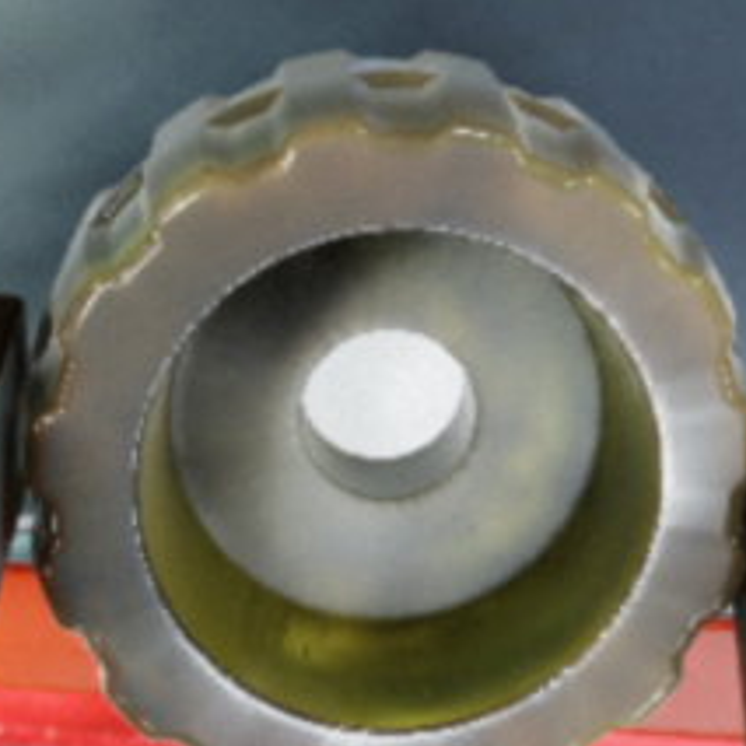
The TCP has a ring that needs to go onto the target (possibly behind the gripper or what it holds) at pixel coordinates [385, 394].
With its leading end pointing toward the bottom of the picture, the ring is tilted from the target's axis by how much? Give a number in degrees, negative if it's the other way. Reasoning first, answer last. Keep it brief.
Leading end at (380,376)
30 mm back along its center line: (400,480)
If it were straight, that would be at (401,451)
The difference has a component of 29.1 px toward the bottom of the picture
At about 12.5 px/mm, that's 29.1 / 12.5 = 2.3 mm
Its rear end leans asin(2.3 / 30) = 4° that way, so its leading end points toward the top of the picture
Final answer: -4
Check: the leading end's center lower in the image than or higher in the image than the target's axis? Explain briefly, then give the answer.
Leading end at (380,376), target at (385,394)
Gap along the axis ≈ 3.2 mm
Pushed straight on, it lands at (379,370)
Its miss has a component of 24.7 px toward the top of the picture
Scale that way ≈ 10.39 px/mm
Offset = 24.7 / 10.39 = 2.4 mm
Final answer: higher
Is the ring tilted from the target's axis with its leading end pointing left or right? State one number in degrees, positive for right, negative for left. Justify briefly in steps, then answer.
Leading end at (380,376)
30 mm back along its center line: (400,480)
If it were straight, that would be at (401,451)
The difference has a component of 1.2 px left
At about 12.77 px/mm, that's 1.2 / 12.77 = 0.1 mm
Its rear end leans asin(0.1 / 30) = 0° that way
Final answer: 0
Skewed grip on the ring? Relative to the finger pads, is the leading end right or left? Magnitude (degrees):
left, 3°
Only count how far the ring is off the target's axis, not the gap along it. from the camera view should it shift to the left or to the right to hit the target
to the right
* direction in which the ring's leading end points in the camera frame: [-0.11, -0.19, 0.97]
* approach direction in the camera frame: [-0.12, -0.12, 0.99]
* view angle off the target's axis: 12°
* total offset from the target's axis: 2.5 mm
